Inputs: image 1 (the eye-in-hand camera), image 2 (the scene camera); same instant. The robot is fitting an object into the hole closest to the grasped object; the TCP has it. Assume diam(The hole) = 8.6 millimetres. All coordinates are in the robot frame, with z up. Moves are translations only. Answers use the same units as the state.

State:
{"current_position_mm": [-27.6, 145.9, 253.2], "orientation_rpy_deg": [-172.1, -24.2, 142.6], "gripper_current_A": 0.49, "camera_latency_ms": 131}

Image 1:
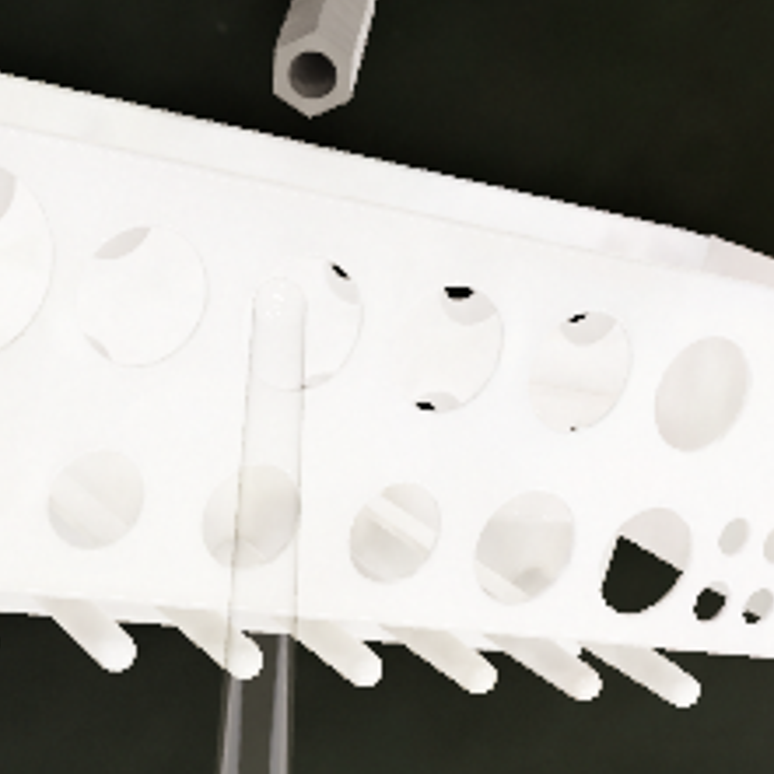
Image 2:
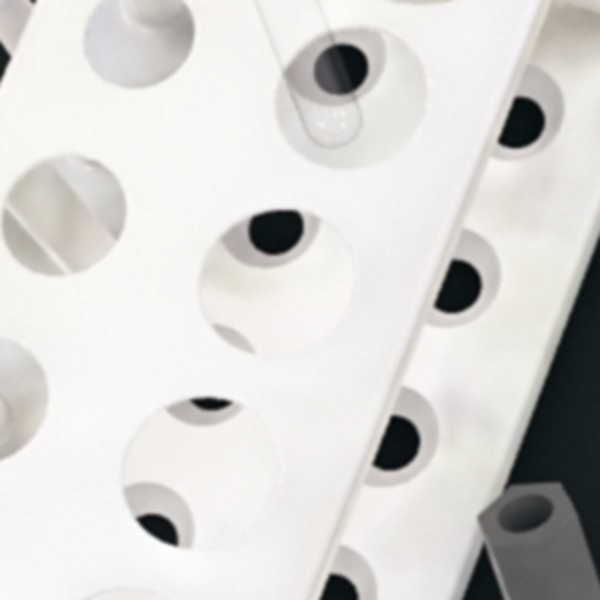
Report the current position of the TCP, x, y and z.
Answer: [-27.6, 145.9, 253.2]
